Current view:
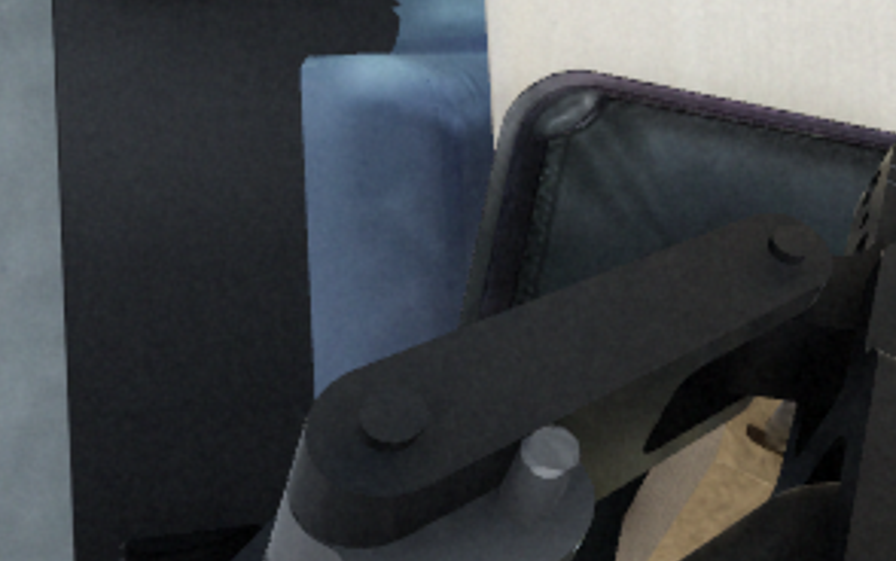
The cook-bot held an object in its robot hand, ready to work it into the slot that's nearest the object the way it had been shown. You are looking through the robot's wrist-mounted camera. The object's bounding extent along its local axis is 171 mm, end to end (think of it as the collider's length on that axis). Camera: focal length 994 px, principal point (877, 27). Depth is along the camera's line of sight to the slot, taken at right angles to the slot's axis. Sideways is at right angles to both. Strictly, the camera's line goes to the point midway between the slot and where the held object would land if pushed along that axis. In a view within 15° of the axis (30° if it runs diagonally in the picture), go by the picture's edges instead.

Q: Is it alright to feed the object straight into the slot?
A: Not yet. Tilt the object's tail end 12 degrees away from the camera, pivoting on its leading end. Shift the object 1.7 mm left and 1.9 mm away from the camera. Then slide it straight in.
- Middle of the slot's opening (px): (770, 442)
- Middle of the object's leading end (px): (776, 446)
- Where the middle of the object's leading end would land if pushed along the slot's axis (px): (772, 452)
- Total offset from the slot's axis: 2.5 mm
